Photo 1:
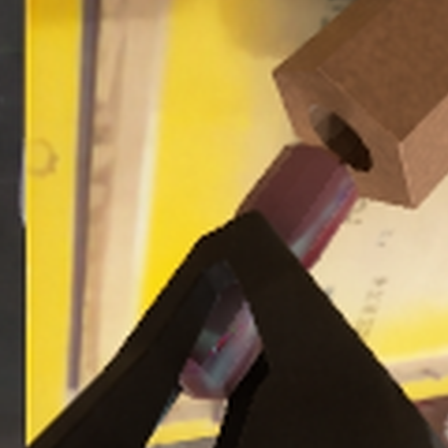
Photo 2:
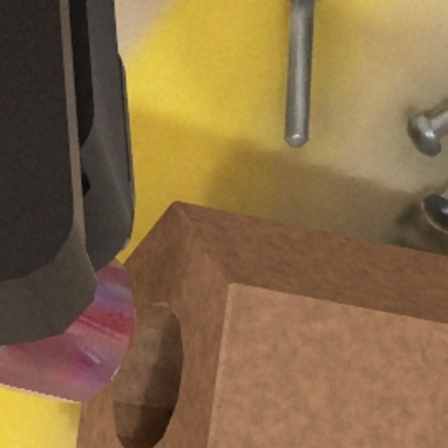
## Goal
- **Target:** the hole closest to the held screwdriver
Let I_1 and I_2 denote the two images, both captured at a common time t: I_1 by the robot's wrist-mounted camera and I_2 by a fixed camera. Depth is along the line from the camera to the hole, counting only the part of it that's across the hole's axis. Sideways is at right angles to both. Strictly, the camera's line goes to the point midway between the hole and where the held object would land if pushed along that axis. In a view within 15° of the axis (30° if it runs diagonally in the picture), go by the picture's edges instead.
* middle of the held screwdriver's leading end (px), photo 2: [108, 332]
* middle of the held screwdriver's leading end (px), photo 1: [327, 163]
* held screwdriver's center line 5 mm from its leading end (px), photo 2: [78, 325]
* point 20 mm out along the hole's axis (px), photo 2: [11, 355]
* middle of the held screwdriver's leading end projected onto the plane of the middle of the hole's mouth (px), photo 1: [354, 137]
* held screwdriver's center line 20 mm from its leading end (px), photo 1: [280, 230]
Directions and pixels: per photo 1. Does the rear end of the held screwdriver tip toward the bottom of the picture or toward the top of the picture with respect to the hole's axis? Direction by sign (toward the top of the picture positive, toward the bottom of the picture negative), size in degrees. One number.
-9.0
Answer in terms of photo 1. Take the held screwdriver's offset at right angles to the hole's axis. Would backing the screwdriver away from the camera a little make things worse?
No
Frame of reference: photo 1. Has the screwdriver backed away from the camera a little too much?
No
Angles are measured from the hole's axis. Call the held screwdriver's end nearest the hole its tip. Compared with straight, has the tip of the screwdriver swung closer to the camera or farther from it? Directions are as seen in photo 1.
farther
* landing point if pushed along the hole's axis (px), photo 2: [171, 344]
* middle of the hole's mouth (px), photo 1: [339, 138]
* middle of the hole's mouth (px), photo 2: [147, 379]
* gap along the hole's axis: 9.4 mm
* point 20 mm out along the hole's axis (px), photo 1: [283, 193]
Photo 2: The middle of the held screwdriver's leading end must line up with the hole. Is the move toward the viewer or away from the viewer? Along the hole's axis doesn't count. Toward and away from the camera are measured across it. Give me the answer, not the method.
away
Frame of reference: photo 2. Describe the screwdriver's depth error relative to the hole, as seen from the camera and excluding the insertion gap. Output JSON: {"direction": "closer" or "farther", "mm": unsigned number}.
{"direction": "closer", "mm": 5.7}
